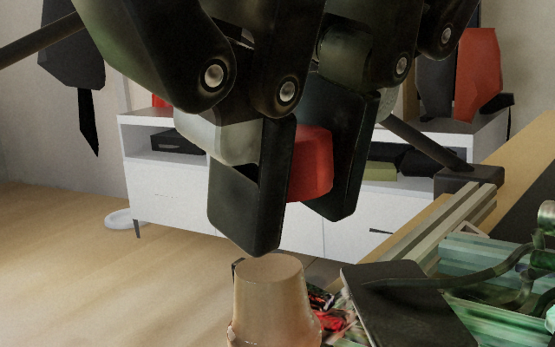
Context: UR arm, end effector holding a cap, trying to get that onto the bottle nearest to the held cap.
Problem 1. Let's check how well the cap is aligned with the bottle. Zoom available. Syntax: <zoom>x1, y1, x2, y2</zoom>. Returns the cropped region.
<zoom>190, 130, 400, 340</zoom>
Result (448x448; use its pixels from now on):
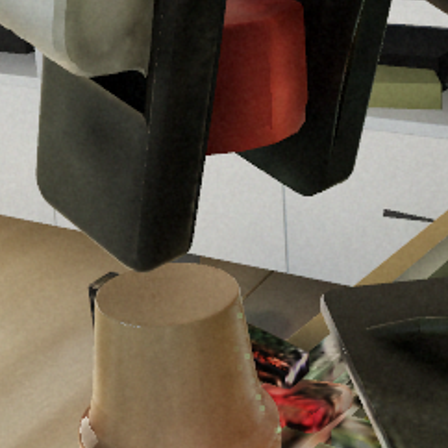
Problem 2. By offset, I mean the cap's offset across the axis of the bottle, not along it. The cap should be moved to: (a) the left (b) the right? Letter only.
a
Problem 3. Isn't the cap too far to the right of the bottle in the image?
Yes
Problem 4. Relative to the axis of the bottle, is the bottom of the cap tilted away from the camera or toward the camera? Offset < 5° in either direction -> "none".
none
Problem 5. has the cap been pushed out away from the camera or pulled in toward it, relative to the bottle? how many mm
pushed out away from the camera, 3.8 mm
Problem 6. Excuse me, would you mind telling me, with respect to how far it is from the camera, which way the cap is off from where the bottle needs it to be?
Too far from the camera
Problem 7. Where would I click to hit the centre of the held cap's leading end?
[205, 122]
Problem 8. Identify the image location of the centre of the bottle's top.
[167, 292]
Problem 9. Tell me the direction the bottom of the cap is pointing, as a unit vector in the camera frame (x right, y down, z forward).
[0.07, 0.96, 0.28]
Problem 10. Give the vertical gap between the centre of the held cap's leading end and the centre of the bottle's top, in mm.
20.5 mm
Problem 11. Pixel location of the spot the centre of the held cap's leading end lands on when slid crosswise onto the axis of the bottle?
[154, 136]
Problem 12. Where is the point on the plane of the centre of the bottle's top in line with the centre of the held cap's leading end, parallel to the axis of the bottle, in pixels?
[216, 275]
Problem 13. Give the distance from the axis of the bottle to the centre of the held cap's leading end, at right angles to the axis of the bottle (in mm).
7.4 mm
